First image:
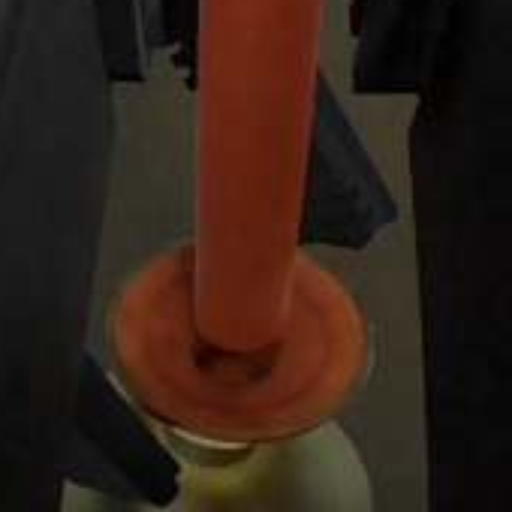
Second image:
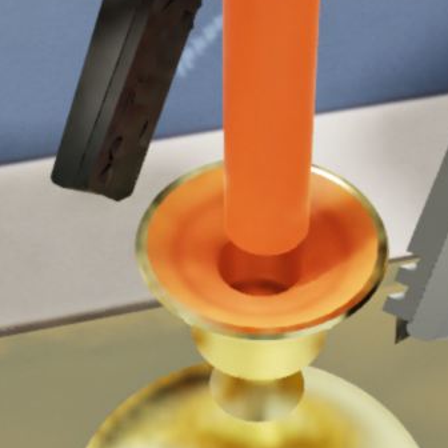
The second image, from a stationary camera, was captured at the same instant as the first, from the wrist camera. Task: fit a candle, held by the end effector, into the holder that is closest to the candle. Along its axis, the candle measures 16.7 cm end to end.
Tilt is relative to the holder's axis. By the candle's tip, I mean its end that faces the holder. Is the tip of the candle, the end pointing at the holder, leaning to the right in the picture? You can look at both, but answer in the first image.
Yes

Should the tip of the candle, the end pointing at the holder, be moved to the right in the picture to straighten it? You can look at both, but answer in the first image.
No

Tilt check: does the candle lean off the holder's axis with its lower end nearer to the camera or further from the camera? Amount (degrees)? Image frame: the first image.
1° further
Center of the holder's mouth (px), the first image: (240, 328)
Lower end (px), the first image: (240, 319)
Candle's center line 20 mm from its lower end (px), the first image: (247, 229)
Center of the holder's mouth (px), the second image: (261, 238)
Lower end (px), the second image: (266, 230)
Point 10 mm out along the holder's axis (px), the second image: (263, 185)
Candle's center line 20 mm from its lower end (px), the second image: (268, 108)
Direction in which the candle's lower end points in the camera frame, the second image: [0.03, 0.73, 0.68]
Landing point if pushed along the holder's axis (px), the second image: (266, 237)
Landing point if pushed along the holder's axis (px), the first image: (239, 324)

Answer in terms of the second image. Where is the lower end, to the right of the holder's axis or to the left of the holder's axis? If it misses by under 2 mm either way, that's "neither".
neither

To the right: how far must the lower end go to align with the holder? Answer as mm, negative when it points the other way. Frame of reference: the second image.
-0.6
